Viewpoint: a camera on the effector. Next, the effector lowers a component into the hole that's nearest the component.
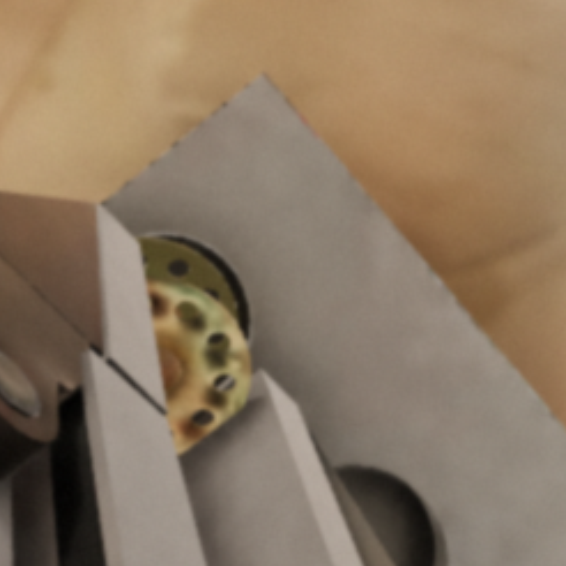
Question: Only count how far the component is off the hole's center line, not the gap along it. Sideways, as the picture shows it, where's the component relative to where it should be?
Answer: Too far left
